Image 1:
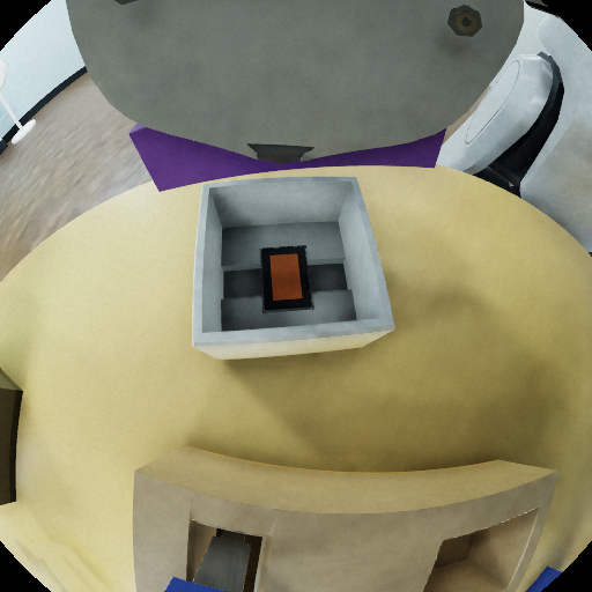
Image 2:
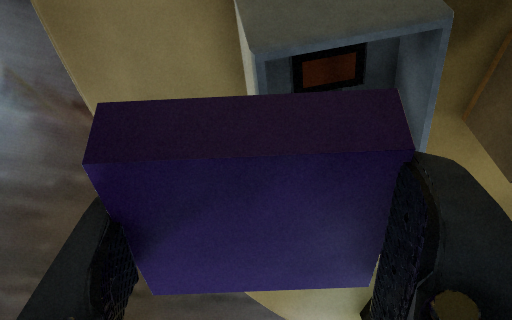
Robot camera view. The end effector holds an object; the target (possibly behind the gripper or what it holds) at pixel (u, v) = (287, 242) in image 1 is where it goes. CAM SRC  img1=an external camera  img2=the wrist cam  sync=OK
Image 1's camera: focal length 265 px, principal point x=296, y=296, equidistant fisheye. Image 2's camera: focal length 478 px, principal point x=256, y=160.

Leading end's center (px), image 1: x=290, y=113
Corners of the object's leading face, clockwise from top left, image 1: x=209, y=98, x=366, y=84, x=434, y=169, x=158, y=193
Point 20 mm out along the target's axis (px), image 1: x=289, y=199
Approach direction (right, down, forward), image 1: [-0.06, 0.33, 0.94]
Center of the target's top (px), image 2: x=351, y=114
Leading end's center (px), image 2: x=253, y=182
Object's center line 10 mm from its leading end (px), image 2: x=254, y=213
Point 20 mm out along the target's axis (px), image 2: x=372, y=158
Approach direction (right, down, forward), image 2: [-0.17, -0.69, 0.70]
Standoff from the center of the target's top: 22.7 mm
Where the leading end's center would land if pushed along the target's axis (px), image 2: x=241, y=128
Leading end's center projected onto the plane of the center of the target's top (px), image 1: x=287, y=164
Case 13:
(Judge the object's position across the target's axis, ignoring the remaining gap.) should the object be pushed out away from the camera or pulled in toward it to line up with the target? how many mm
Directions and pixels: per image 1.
pulled in toward the camera, 34.8 mm
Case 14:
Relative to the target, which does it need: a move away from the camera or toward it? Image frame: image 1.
toward
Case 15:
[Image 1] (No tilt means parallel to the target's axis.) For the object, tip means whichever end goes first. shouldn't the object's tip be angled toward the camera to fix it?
no
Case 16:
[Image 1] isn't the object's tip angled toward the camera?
yes
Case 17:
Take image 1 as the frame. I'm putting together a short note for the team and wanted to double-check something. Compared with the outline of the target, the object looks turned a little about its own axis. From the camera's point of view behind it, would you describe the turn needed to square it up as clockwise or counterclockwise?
Counterclockwise
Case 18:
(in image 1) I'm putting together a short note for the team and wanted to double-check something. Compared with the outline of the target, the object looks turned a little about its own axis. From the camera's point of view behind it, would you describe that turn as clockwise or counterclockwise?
Clockwise
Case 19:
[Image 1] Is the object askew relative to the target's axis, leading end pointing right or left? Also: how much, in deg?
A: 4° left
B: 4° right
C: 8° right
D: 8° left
C
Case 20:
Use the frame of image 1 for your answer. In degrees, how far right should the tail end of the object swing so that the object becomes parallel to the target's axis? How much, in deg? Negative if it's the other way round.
+8
